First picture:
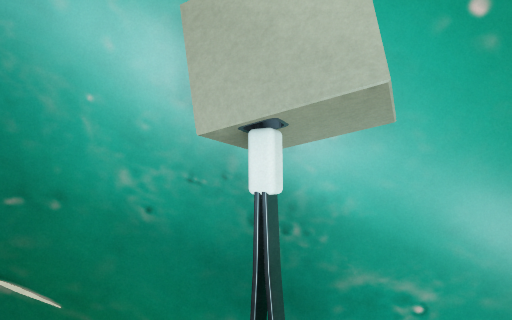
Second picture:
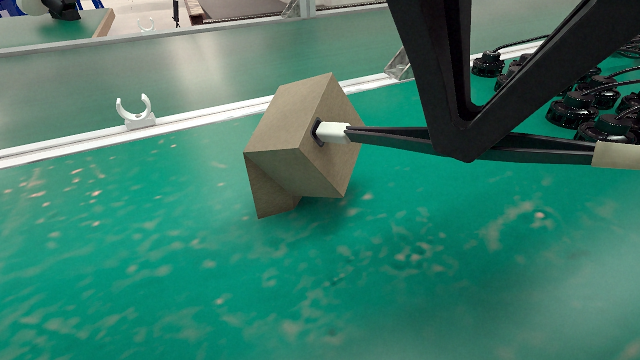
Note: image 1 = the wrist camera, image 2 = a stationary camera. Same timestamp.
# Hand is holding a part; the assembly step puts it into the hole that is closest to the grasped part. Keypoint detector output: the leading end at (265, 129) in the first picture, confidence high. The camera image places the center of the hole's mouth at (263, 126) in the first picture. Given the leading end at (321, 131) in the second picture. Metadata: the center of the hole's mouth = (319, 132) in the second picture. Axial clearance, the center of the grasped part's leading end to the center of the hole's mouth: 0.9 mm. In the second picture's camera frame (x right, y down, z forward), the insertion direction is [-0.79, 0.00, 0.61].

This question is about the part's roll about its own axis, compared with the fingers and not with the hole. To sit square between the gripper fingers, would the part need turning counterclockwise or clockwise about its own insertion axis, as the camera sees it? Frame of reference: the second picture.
Clockwise

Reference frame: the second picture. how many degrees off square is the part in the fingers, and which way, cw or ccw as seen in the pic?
25° ccw

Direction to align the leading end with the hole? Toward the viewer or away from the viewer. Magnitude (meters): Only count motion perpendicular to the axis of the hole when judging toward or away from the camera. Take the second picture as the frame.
0.000 m

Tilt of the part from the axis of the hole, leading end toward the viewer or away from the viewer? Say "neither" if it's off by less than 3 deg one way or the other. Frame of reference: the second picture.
Away

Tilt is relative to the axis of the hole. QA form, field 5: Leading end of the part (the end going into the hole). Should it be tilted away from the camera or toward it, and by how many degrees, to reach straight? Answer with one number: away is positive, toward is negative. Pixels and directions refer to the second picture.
-5°

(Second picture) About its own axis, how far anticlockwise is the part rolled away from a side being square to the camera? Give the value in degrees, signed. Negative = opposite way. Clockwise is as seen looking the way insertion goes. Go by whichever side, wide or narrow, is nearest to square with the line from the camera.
-35

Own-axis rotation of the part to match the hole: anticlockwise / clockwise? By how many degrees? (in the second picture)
Clockwise, 2 deg

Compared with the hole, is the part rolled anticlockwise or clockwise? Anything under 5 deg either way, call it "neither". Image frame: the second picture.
neither

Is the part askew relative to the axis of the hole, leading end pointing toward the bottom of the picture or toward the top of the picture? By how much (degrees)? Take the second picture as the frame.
Up, 8 deg

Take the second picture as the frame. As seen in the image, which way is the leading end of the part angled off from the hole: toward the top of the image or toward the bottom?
top
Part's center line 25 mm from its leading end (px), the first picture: (266, 215)
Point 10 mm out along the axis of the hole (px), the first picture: (269, 159)
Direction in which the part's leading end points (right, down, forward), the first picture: [-0.01, -1.00, 0.07]
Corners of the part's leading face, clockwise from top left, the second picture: (320, 120), (328, 130), (321, 142), (313, 133)
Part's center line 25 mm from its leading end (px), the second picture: (360, 134)
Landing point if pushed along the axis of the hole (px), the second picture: (319, 131)
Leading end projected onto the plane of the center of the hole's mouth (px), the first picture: (264, 126)
